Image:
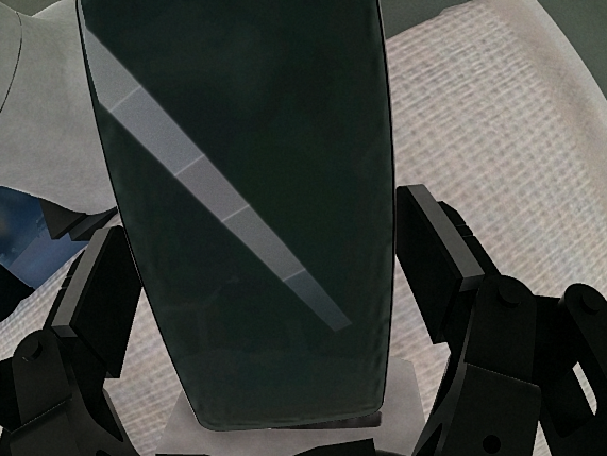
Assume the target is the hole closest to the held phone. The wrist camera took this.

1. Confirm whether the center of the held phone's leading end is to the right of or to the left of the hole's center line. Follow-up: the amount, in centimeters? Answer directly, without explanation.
0.01 cm right
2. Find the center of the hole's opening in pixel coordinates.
(290, 421)
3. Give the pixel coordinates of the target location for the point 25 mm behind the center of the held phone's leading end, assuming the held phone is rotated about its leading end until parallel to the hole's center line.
(283, 381)
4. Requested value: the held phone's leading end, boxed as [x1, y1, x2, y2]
[209, 403, 374, 433]
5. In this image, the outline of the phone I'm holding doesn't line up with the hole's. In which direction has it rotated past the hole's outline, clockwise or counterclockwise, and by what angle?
Counterclockwise, 9°.
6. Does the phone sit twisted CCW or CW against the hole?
It sits twisted 9° CCW.
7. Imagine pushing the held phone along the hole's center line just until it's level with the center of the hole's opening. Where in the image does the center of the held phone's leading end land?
(292, 426)
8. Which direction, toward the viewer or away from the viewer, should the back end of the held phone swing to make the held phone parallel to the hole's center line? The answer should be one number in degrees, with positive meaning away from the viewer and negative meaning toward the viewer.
0
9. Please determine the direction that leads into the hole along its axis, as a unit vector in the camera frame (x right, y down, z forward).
[0.15, 0.89, 0.44]
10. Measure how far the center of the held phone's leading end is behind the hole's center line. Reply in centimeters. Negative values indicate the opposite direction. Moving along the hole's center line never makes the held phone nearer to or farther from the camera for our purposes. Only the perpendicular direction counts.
-0.29
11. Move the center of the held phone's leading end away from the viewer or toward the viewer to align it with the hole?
away
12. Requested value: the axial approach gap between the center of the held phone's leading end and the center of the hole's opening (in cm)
0.36
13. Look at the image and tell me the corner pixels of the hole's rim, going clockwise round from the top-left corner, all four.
(208, 409), (381, 410), (383, 426), (203, 424)
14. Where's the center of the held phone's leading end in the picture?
(291, 421)
